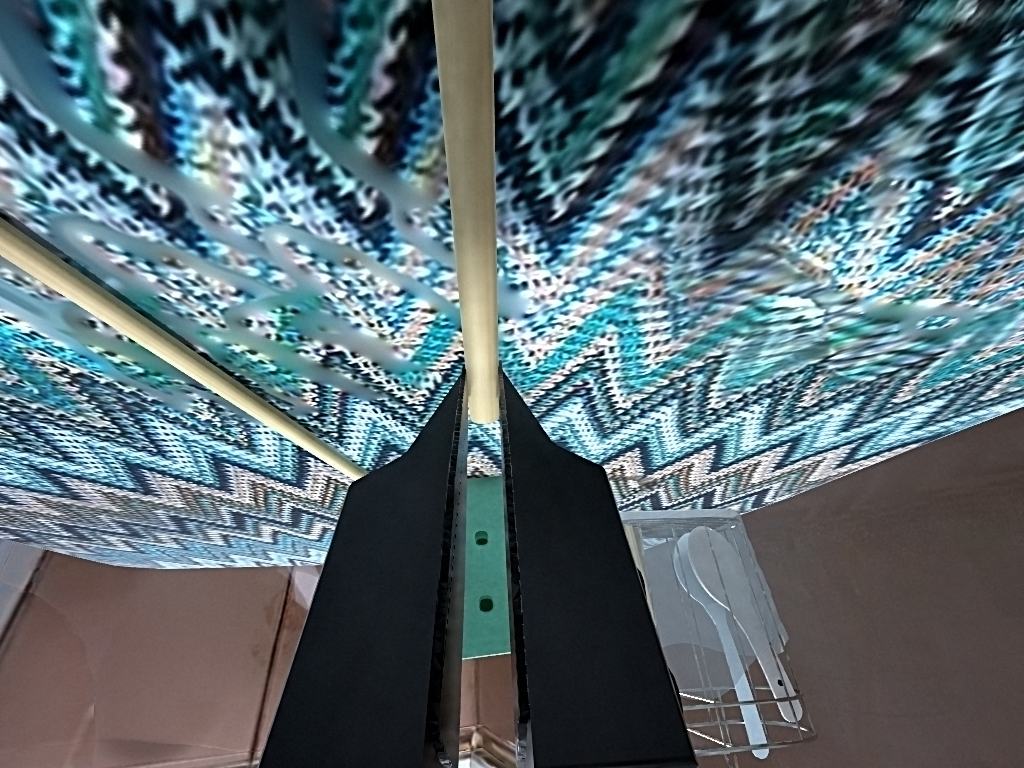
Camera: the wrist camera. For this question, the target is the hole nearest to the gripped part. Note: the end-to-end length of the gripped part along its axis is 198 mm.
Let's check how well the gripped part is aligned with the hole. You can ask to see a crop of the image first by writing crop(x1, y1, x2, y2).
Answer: crop(290, 250, 670, 630)
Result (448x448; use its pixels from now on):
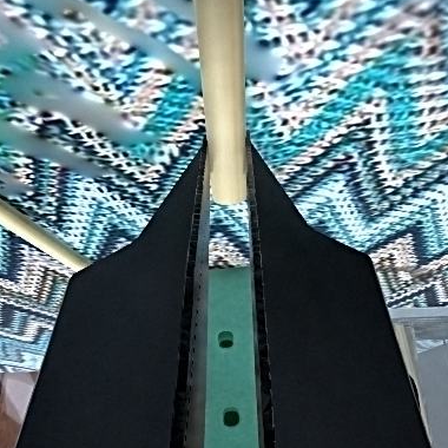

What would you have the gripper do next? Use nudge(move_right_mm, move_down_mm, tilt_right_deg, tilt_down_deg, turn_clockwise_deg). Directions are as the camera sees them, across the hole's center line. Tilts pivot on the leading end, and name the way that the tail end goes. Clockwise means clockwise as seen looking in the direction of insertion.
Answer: nudge(-3.8, -6.2, 2, 16, 0)
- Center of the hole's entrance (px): (225, 339)
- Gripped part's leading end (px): (229, 195)
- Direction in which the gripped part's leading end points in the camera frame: [-0.01, 0.74, 0.67]
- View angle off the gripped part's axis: 44°

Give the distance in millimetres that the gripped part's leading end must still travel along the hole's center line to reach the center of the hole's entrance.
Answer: Can't tell exactly when looking along the axis: roughly 150 to 175 mm. A side view would help.
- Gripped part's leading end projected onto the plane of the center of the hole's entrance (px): (233, 353)
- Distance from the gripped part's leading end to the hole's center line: 7.3 mm
